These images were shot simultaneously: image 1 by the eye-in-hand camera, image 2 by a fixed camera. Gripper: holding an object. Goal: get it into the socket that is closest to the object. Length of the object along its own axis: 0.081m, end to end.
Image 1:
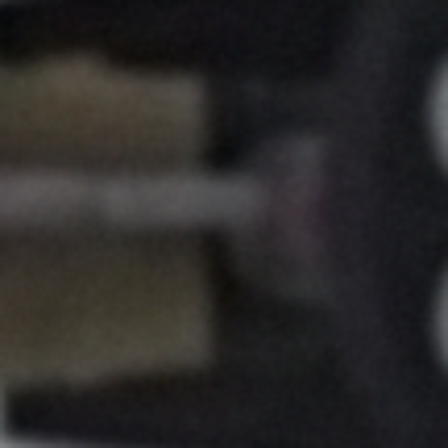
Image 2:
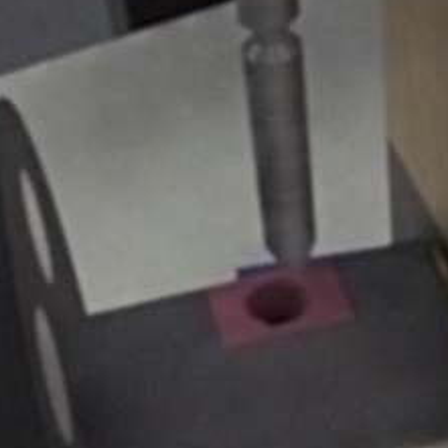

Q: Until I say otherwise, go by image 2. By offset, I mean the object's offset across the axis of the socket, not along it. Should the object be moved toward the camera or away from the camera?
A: away from the camera

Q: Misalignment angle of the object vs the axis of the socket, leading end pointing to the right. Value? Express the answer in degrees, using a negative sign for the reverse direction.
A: -1

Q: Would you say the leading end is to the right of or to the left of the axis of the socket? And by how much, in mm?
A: Right, 2 mm

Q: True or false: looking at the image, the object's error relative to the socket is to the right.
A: True
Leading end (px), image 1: [268, 200]
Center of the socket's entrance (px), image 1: [321, 219]
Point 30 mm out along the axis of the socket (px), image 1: [175, 223]
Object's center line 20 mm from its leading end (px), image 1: [166, 200]
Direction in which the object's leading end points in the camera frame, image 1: [0.62, -0.07, 0.78]
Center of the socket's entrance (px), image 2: [277, 301]
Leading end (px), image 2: [292, 260]
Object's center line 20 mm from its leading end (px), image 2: [279, 128]
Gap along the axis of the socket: 9 mm
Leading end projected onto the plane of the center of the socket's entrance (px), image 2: [298, 314]
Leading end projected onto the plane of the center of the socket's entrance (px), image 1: [311, 199]

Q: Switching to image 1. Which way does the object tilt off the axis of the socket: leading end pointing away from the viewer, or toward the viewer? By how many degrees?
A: Toward, 1 deg
